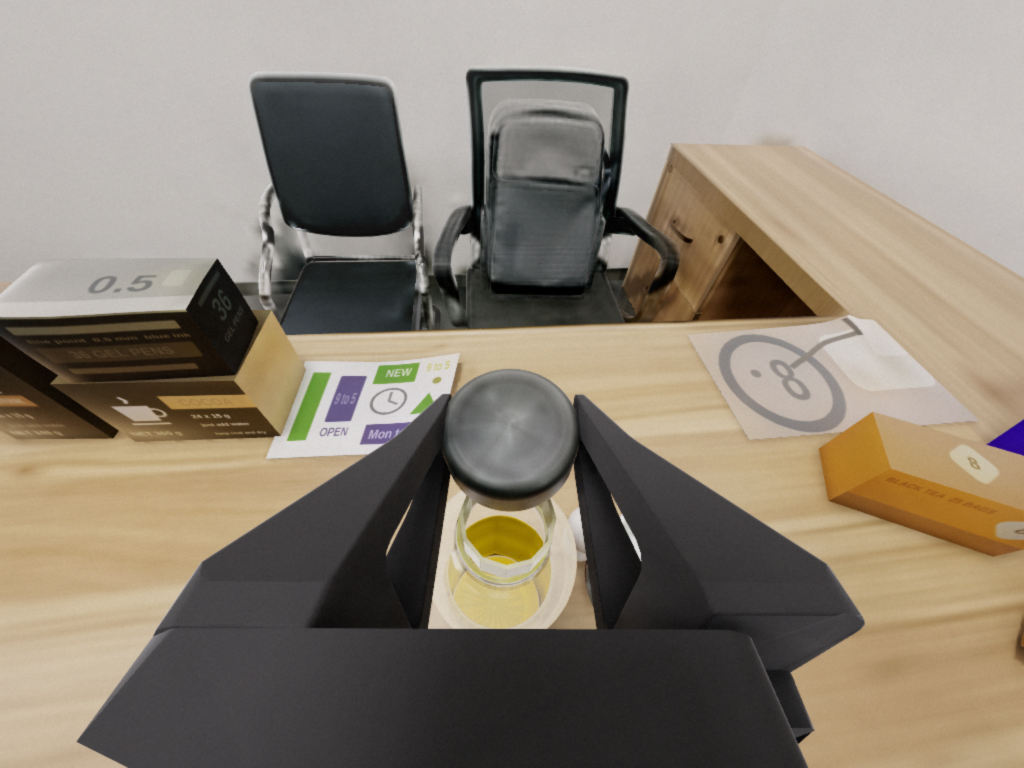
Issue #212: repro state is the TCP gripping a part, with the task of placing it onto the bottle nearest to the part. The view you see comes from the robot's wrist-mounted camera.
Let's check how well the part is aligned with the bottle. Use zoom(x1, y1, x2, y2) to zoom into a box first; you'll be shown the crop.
zoom(350, 310, 660, 620)
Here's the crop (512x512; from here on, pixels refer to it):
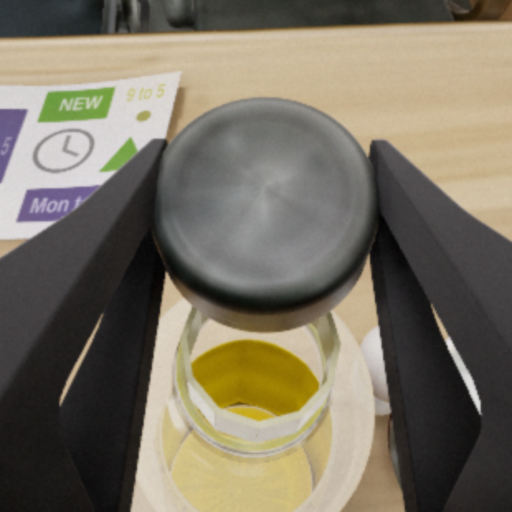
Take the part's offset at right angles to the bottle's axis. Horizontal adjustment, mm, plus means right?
2.0 mm
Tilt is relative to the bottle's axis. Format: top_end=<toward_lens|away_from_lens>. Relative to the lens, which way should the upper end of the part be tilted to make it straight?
top_end=away_from_lens
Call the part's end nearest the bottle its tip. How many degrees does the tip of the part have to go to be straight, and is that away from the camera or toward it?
8°, toward the camera
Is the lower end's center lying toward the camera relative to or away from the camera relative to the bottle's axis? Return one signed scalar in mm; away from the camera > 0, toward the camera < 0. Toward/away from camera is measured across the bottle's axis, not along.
12.6
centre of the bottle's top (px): [260, 340]
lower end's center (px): [264, 225]
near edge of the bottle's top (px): [250, 427]
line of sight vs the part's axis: 22°
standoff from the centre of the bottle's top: 29.3 mm
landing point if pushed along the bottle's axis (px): [258, 286]
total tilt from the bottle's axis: 8°
